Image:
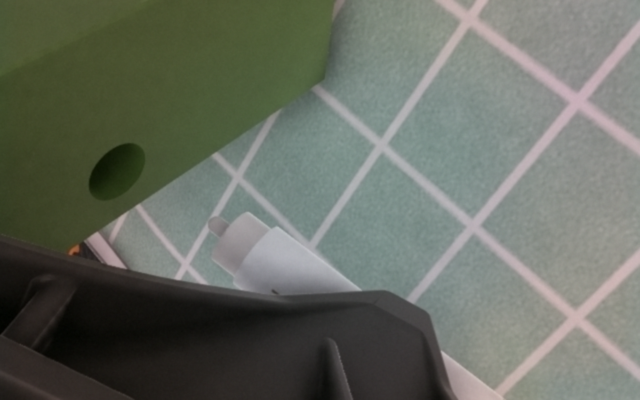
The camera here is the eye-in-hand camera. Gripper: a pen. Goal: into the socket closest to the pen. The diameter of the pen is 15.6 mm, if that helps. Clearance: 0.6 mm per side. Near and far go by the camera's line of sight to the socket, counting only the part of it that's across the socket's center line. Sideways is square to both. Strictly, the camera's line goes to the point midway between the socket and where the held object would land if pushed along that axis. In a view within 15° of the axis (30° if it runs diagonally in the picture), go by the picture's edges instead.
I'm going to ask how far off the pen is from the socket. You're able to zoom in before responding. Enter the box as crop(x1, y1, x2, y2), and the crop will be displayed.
crop(40, 50, 340, 350)
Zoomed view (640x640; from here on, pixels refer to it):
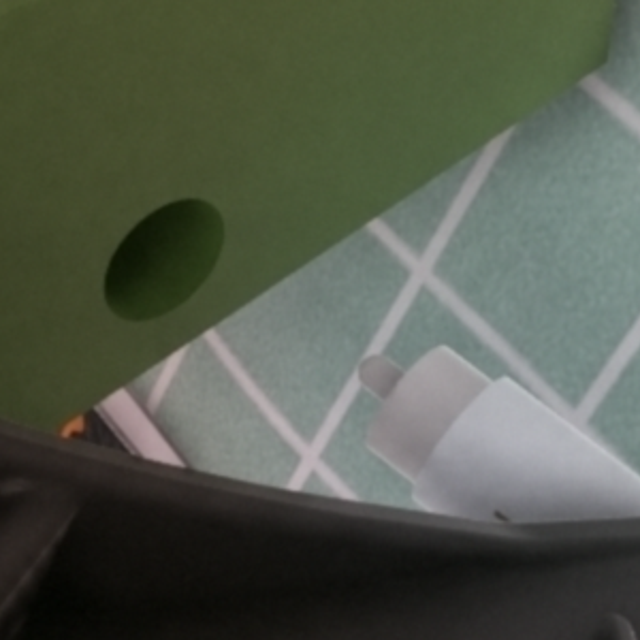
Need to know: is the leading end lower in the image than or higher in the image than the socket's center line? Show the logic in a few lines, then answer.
Leading end at (361, 361), socket at (166, 260)
Gap along the axis ≈ 31.1 mm
Pushed straight in, it lands at (171, 206)
Its miss has a component of 45.3 px up in the image
Scale that way ≈ 8.89 px/mm
Offset = 45.3 / 8.89 = 5.1 mm
Answer: higher
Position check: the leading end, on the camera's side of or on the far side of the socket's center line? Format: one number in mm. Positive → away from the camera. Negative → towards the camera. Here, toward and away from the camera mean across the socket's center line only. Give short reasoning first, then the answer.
Leading end at (361, 361), socket at (166, 260)
Gap along the axis ≈ 31.1 mm
Pushed straight in, it lands at (171, 206)
Its miss has a component of 32.7 px towards the camera
Scale that way ≈ 5.53 px/mm
Offset = 32.7 / 5.53 = 5.9 mm
Answer: -5.9
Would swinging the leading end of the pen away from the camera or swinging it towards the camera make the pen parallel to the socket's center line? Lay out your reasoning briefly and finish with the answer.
If it were straight, the pen would be seen about 62° from end-on
It's seen about 74° from end-on
Its rear end leans 74 - 62 = 12° away from the camera, so its leading end points towards the camera
Answer: away
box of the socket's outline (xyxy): [103, 198, 224, 321]
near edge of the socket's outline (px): (129, 231)
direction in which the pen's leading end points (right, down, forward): [-0.79, -0.58, 0.17]
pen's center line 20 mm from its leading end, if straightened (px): (501, 475)
